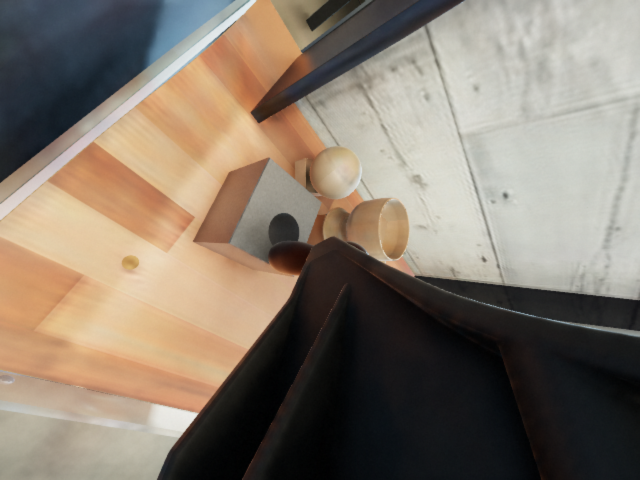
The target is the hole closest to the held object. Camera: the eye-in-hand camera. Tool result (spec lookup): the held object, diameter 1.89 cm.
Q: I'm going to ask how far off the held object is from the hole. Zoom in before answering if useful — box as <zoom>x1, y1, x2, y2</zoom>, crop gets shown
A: <zoom>230, 200, 360, 330</zoom>
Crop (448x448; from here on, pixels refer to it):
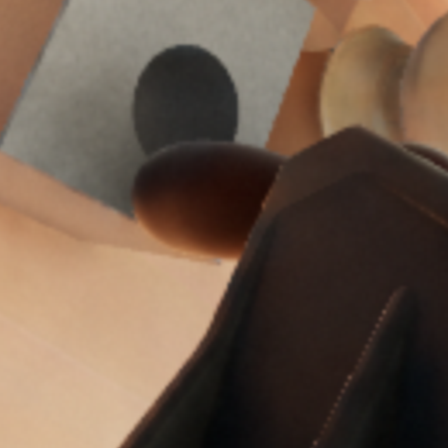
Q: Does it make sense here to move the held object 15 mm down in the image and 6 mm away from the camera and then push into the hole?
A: Not yet. That move goes the wrong way. Tilt the held object's back end 13° away from the camera, pivoting on its leading end. Move the held object 15 mm up in the image and 6 mm away from the camera. Then slide it straight in.
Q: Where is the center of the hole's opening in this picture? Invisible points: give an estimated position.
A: (188, 111)
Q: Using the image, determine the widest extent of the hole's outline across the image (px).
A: 133 px
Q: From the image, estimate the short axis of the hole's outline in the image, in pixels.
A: 106 px
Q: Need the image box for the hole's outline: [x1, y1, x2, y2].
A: [132, 44, 238, 177]
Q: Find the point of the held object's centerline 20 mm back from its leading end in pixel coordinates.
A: (228, 200)
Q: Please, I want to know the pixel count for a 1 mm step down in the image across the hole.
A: 5.4
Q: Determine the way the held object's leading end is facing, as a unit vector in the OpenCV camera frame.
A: [-0.53, 0.01, 0.85]
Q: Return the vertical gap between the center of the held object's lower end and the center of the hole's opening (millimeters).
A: 5 mm
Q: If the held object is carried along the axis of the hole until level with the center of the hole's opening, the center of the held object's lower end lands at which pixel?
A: (160, 193)
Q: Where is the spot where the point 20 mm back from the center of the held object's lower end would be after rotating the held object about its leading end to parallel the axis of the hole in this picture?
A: (252, 202)
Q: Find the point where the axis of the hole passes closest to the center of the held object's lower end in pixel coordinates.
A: (204, 111)
